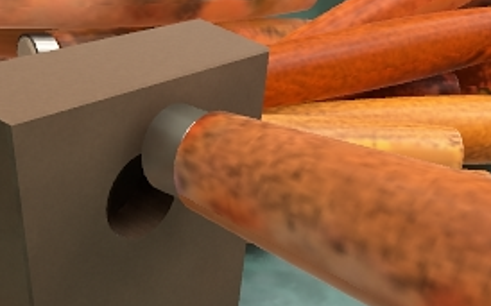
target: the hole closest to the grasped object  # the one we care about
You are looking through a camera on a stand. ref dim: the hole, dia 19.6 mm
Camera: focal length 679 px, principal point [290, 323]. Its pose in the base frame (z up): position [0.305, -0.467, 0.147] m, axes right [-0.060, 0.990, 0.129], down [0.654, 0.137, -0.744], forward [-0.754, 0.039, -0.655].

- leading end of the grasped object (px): [168, 145]
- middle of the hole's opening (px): [143, 196]
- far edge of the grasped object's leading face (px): [193, 160]
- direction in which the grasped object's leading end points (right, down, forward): [-0.79, -0.40, 0.46]
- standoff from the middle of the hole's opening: 1.8 mm
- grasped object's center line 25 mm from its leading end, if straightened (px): [265, 196]
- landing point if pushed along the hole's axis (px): [162, 142]
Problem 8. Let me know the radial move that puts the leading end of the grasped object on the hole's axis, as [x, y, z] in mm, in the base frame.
[4.3, -2.9, -10.3]
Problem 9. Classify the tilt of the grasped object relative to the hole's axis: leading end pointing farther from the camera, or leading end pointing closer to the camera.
farther
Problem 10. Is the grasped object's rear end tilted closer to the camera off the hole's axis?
yes
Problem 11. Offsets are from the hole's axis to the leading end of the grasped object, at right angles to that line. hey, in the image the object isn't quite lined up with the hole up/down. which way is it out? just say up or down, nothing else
up
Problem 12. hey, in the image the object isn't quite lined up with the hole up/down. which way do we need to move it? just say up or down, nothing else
down
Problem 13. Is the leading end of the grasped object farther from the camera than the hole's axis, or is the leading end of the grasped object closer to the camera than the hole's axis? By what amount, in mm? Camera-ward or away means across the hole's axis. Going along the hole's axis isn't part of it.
2.5 mm closer
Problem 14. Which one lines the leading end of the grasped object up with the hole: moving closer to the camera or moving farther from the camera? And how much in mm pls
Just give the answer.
2.5 mm farther
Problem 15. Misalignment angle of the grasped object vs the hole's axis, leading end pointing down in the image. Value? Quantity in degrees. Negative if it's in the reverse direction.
+5
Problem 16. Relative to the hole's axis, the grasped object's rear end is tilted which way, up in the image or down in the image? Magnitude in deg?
5° up
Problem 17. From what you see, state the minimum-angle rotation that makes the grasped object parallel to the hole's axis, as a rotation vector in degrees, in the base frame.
[-5, 3, 0]
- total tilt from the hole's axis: 6°
